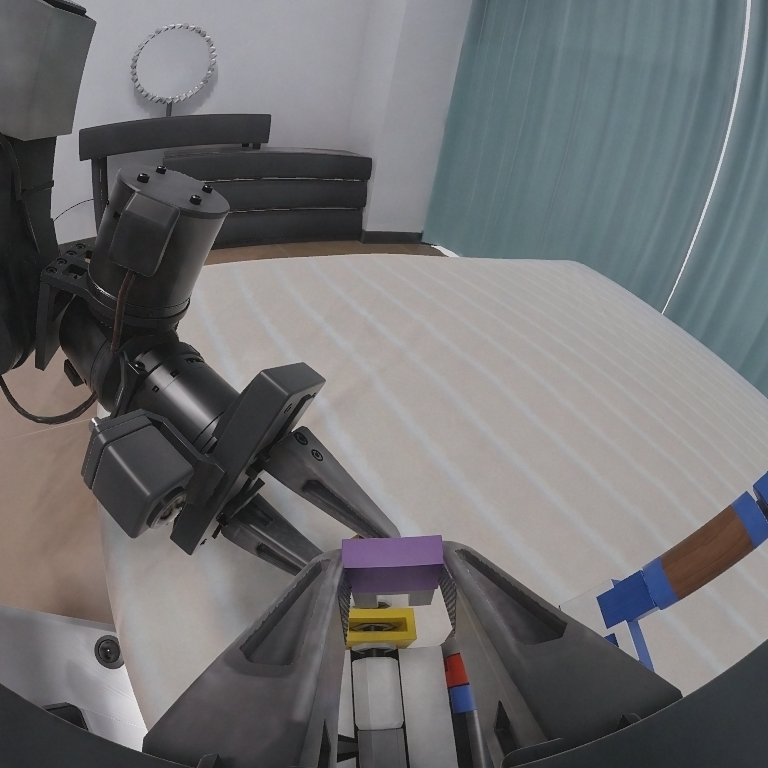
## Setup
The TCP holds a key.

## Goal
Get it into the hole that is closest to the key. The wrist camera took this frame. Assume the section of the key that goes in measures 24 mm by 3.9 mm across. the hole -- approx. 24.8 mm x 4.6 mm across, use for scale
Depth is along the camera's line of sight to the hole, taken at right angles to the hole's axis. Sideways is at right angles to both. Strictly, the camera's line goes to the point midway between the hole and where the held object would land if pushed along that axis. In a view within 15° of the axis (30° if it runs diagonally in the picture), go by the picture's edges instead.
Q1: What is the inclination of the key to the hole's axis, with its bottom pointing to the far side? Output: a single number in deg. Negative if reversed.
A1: 7
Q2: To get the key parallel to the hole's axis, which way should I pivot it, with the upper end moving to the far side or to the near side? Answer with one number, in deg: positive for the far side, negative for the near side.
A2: 7
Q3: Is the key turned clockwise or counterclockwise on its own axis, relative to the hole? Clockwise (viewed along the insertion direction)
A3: clockwise
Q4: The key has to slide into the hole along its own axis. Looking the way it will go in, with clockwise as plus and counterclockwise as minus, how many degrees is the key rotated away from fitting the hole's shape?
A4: +2°
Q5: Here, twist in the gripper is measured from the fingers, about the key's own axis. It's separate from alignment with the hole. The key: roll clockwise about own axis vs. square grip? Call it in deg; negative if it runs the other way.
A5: 2
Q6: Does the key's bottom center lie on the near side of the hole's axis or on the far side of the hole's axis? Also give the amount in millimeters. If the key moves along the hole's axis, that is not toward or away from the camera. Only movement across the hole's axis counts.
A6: 3.4 mm to the near side
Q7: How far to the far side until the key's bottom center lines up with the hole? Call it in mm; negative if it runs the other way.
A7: 3.4
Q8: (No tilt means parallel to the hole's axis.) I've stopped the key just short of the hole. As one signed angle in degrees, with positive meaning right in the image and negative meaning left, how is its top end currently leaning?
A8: -9°
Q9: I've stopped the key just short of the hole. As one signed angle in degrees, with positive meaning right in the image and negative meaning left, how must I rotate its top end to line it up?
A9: 9°
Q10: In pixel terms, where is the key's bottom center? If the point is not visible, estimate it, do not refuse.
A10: [393, 604]
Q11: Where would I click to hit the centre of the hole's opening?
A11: [378, 625]
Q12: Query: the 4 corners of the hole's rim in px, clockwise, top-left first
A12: [348, 618], [406, 617], [407, 631], [348, 632]
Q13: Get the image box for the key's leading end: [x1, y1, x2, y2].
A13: [358, 599, 427, 609]
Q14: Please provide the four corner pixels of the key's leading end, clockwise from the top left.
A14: [358, 601], [427, 599], [427, 606], [358, 609]
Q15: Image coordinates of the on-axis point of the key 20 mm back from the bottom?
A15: [392, 584]
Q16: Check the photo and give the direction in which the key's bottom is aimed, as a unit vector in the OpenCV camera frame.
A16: [0.02, 0.78, 0.63]
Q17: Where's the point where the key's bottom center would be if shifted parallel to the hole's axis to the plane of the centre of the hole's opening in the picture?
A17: [375, 632]
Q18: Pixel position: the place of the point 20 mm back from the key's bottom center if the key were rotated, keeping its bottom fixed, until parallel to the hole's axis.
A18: [406, 583]
